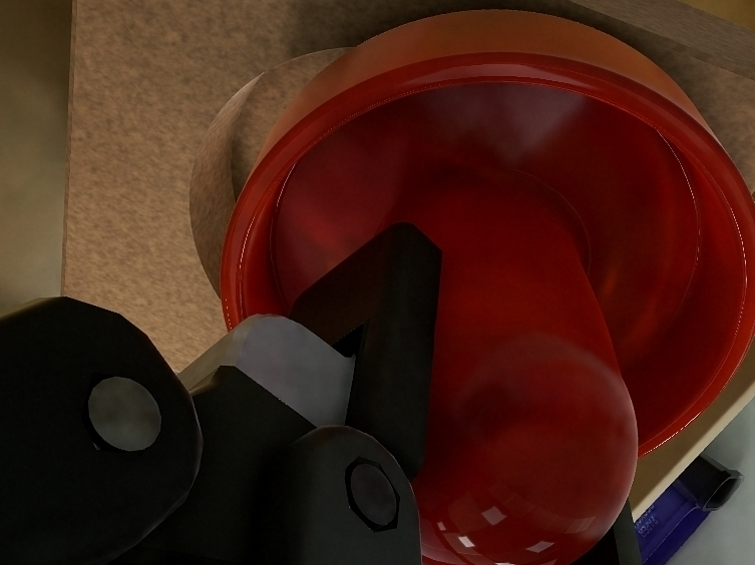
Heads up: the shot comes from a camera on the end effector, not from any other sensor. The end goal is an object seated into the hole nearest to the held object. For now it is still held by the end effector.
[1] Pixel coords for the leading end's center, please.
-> (476, 247)

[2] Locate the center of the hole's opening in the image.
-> (375, 249)

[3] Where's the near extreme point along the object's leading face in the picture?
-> (569, 17)

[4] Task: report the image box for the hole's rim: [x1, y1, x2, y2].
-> [190, 48, 583, 400]

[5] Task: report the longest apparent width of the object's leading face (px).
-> 474

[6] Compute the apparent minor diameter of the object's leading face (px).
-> 406

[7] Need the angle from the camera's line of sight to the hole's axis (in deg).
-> 33

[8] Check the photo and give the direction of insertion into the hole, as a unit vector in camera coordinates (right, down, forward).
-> [0.23, -0.54, 0.81]

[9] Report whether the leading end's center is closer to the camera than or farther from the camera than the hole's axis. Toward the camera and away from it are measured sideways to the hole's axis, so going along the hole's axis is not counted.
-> Closer

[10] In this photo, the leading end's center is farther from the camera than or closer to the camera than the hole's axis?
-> Closer

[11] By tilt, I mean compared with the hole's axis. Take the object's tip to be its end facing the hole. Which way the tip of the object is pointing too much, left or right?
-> It points too much to the left.

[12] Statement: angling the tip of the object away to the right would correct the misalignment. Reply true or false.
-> true
